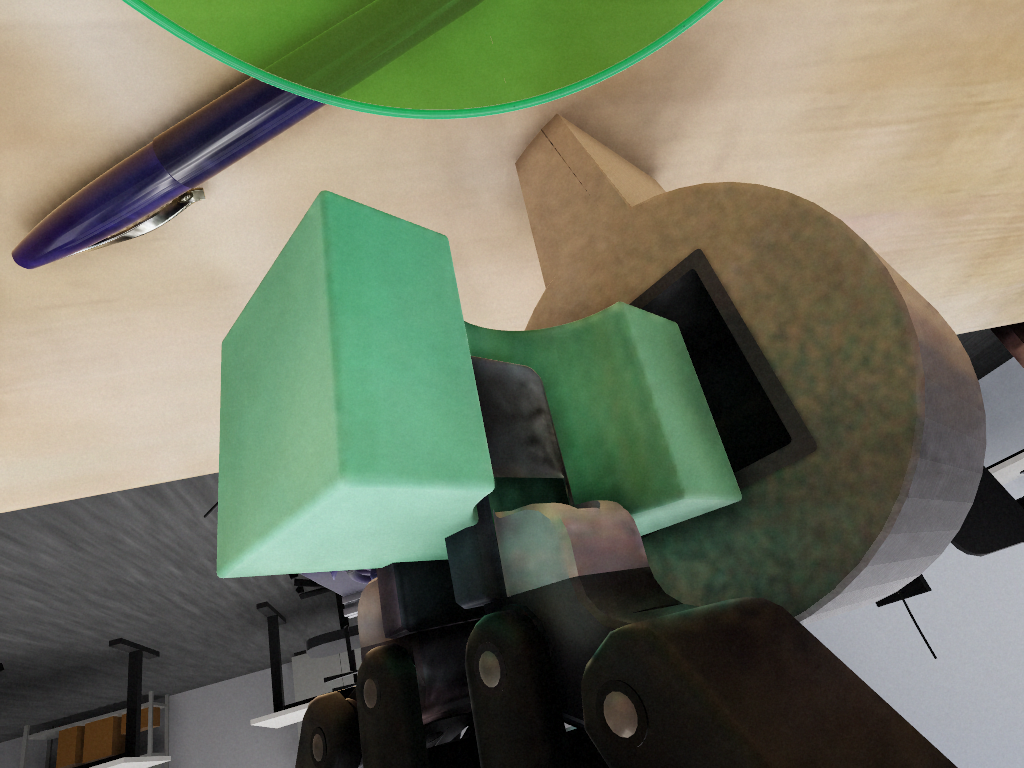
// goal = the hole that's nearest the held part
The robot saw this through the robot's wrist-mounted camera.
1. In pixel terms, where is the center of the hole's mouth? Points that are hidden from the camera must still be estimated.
(654, 403)

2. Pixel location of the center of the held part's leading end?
(632, 442)

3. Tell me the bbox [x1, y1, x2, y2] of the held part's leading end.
[550, 320, 745, 555]

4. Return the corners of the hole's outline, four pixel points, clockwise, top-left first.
(557, 376), (693, 266), (793, 441), (616, 535)

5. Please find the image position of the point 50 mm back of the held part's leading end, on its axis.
(430, 414)

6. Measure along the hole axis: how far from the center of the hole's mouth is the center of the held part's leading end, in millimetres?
2.2 mm

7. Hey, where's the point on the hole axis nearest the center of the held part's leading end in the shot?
(648, 401)

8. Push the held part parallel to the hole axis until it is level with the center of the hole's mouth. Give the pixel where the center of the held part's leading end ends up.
(638, 442)

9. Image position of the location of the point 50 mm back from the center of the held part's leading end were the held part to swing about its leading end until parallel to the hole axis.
(433, 413)

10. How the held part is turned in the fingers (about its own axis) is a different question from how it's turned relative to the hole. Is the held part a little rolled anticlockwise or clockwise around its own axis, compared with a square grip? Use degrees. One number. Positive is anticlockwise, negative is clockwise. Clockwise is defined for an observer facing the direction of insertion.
0

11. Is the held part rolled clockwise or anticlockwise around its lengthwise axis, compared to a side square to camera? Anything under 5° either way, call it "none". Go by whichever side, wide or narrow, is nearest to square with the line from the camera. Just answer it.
Anticlockwise

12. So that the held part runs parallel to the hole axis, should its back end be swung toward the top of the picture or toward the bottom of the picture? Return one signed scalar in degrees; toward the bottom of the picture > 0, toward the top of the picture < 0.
0

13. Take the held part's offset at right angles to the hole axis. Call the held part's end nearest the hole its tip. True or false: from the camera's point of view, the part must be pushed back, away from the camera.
False

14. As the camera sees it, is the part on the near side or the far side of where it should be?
the far side

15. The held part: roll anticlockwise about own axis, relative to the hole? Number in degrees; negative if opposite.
-6

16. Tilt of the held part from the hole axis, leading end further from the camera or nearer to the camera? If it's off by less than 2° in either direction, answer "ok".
ok

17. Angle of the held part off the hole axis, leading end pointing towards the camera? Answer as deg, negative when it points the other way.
1

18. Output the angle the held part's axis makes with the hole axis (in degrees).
1°
